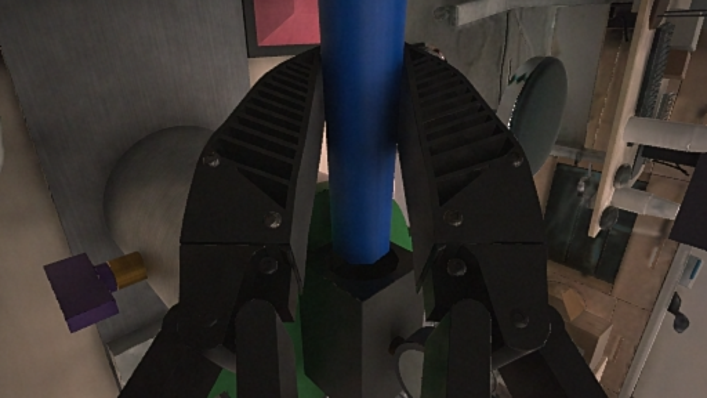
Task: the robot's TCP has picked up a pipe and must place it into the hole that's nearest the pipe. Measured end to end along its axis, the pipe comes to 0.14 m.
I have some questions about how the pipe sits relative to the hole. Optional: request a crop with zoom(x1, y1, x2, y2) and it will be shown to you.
zoom(180, 0, 540, 360)
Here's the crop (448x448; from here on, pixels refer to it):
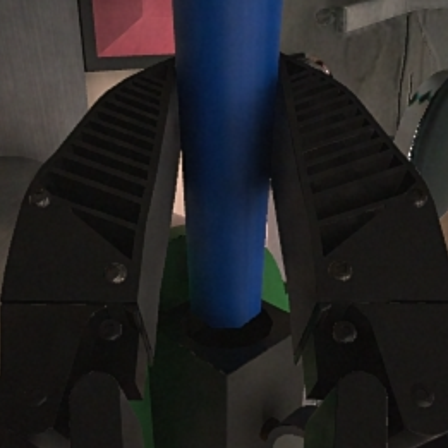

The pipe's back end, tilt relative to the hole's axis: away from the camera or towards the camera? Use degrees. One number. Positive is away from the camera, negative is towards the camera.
-15

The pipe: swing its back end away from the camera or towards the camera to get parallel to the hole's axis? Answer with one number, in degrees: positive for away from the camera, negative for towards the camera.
15

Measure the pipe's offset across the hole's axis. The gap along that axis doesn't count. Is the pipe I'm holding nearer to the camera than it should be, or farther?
It's farther than it should be.

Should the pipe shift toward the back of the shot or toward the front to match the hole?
Toward the front
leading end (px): (225, 304)
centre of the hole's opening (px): (226, 321)
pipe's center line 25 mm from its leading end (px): (225, 244)
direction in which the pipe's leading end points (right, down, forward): [0.01, 0.77, 0.63]
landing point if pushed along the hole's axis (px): (225, 317)
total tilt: 15 degrees
